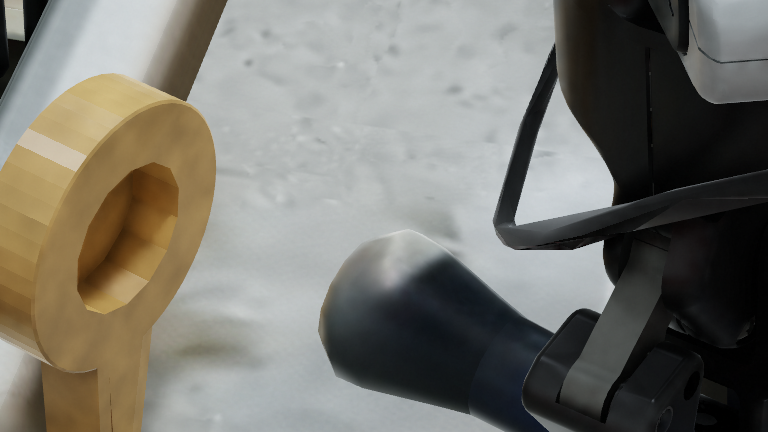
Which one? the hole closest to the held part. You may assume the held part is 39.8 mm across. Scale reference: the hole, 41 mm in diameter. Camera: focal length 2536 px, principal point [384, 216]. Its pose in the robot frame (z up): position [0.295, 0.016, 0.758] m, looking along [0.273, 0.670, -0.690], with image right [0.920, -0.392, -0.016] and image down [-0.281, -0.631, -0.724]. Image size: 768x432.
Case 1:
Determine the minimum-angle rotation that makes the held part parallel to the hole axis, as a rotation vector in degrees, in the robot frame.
[-2, -1, 1]

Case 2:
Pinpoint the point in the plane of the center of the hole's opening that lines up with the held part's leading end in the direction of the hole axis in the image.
[149, 194]

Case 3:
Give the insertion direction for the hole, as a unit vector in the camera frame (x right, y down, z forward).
[-0.83, -0.38, 0.41]

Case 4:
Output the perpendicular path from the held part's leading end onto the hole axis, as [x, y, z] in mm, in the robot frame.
[-7.7, -5.0, -7.7]

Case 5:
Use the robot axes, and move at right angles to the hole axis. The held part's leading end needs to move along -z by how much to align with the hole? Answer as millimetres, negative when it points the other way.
+7.7

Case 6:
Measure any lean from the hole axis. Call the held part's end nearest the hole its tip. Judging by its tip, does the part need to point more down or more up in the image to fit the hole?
down

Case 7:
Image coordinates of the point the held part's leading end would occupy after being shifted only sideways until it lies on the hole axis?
[333, 337]

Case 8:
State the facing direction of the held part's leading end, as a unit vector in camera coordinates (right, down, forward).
[-0.82, -0.42, 0.40]

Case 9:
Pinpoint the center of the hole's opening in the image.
[128, 238]

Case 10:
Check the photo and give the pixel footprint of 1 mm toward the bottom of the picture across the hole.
4.0

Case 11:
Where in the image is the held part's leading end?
[354, 291]

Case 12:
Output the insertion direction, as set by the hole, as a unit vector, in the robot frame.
[-0.54, 0.84, 0.00]

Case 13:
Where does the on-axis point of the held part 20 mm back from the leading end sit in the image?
[423, 328]
